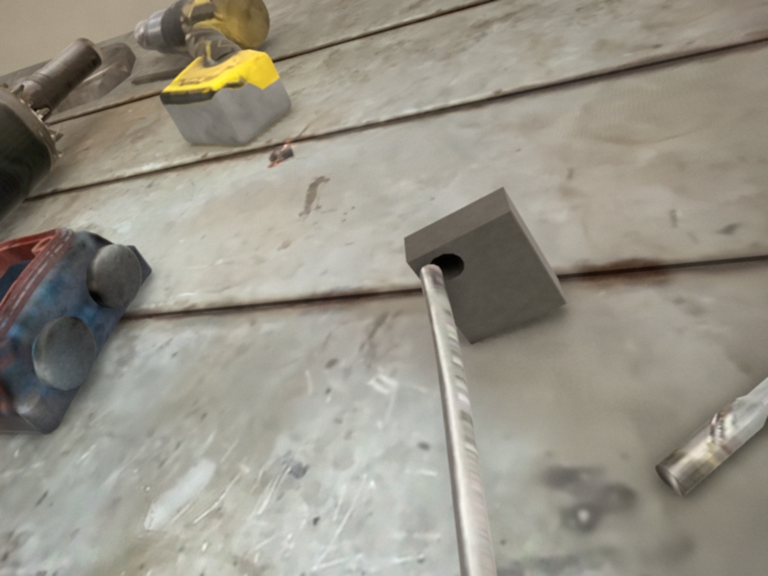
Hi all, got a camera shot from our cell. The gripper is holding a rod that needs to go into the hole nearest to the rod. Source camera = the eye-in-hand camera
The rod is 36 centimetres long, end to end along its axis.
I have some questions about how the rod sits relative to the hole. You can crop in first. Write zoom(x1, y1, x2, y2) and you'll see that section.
zoom(370, 220, 510, 360)
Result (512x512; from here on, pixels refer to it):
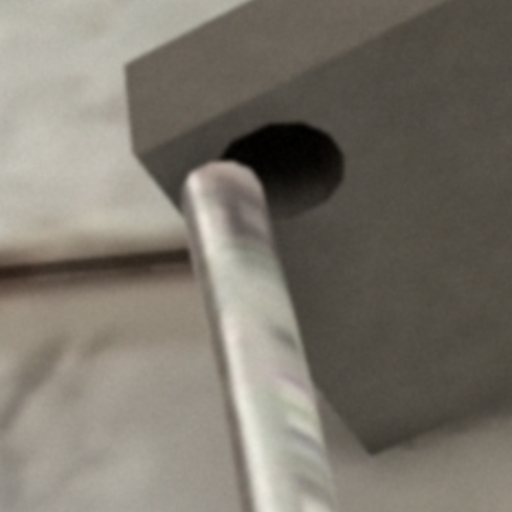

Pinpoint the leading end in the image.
(220, 194)

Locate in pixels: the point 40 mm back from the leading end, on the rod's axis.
(247, 426)

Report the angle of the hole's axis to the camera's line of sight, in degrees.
40°

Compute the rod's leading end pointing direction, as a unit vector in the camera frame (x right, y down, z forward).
[-0.01, -0.61, 0.79]

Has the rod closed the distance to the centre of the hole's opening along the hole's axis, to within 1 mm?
no

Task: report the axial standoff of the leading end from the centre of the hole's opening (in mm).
5.3 mm

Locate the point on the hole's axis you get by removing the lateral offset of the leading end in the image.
(284, 201)

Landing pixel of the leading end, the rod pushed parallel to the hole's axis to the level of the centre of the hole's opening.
(217, 165)

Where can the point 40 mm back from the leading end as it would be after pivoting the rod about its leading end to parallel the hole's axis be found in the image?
(254, 445)

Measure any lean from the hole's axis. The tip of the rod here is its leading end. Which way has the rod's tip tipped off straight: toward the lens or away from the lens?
Away from the lens, by 4°.

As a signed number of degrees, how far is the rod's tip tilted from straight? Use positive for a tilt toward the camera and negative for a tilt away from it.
-4°

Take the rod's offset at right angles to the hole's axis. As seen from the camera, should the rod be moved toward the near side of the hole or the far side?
far

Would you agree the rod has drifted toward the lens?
Yes

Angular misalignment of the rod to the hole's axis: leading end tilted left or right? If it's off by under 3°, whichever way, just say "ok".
ok
